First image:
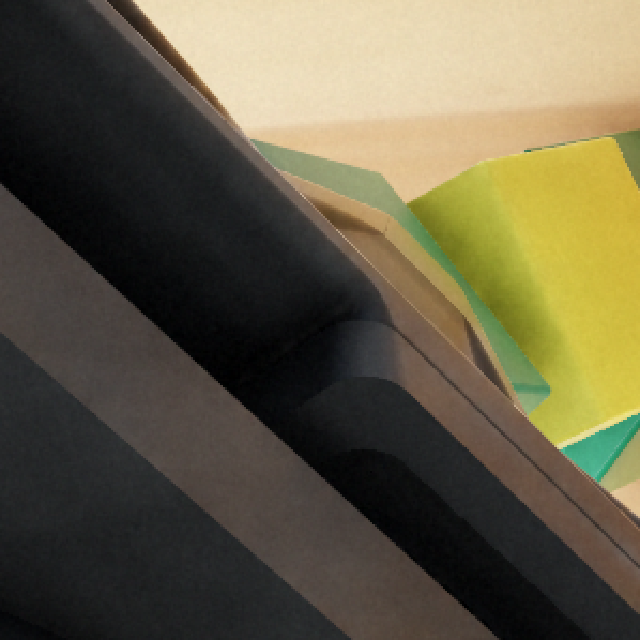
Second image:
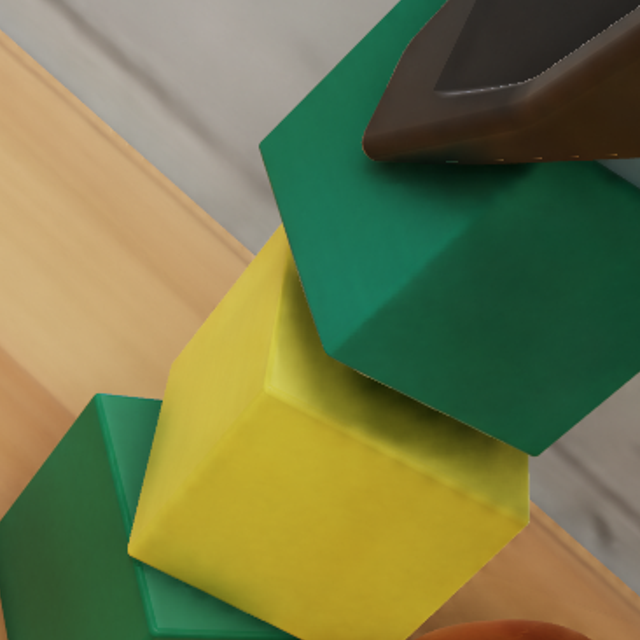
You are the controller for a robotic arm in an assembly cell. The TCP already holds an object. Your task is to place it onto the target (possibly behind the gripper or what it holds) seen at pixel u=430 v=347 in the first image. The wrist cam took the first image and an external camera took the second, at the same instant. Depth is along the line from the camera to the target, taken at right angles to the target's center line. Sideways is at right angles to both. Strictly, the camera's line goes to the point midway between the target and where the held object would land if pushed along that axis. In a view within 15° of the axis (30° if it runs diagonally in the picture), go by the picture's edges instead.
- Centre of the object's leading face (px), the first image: (366, 373)
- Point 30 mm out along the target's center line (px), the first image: (261, 400)
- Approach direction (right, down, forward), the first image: [0.56, -0.12, 0.82]
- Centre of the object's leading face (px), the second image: (391, 298)
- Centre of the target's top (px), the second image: (408, 353)
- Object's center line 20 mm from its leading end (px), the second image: (536, 166)
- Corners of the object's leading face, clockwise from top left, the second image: (254, 143), (448, 251), (536, 462), (320, 357)
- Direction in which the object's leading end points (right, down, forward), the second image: [-0.64, 0.67, 0.38]
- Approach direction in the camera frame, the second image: [-0.47, 0.69, 0.55]
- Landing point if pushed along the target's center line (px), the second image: (365, 329)
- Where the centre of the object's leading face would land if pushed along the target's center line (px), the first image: (391, 365)

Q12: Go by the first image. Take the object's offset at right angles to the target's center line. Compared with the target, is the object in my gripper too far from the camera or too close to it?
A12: It's too far from the camera.

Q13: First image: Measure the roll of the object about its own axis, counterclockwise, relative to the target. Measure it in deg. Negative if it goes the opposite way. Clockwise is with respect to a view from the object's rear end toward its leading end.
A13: 18

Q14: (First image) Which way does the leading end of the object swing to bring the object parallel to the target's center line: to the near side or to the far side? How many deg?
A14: Near side, 9 degrees

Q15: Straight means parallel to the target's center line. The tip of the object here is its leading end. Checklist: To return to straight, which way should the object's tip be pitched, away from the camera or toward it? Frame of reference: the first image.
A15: The tip should be pitched 9° toward the camera.

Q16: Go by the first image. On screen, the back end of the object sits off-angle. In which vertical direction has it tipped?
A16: Up

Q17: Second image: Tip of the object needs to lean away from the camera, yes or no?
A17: Yes

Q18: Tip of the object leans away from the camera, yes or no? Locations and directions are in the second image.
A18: No
